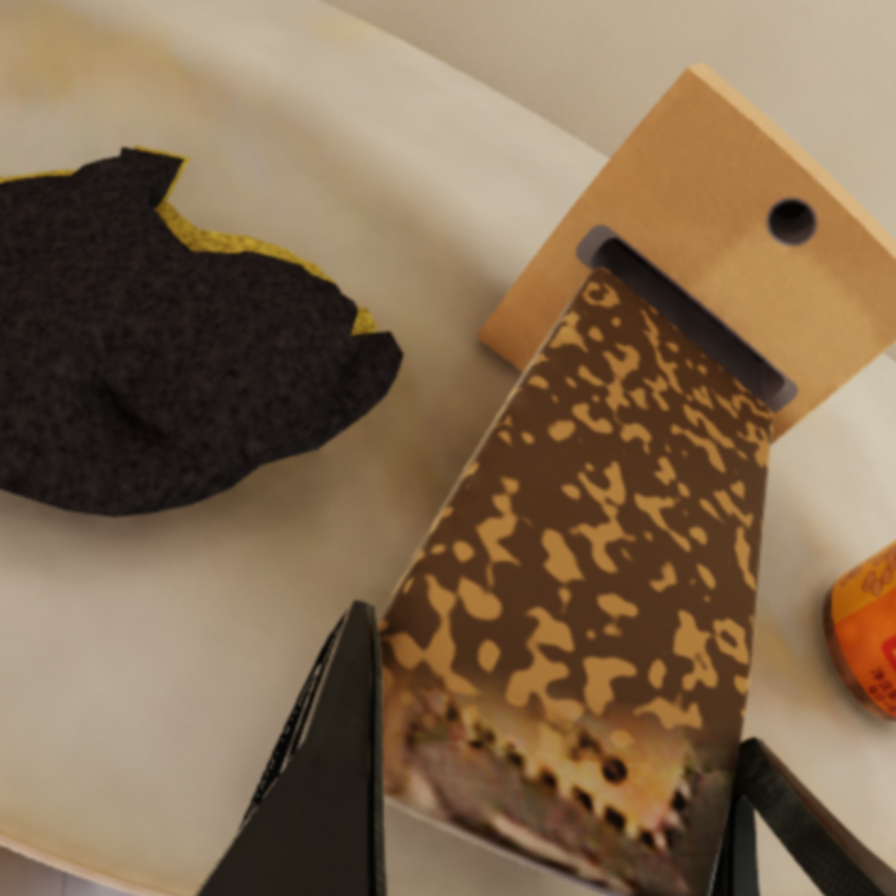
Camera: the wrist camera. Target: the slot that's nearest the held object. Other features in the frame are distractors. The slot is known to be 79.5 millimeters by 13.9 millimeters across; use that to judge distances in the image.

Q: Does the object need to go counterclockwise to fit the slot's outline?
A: Yes
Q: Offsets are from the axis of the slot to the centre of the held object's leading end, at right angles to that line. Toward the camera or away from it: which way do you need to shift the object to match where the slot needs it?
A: Toward
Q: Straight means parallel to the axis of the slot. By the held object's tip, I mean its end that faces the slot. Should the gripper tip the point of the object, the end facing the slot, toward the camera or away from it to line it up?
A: Away from it
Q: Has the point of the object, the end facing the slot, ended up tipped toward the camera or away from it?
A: Toward the camera
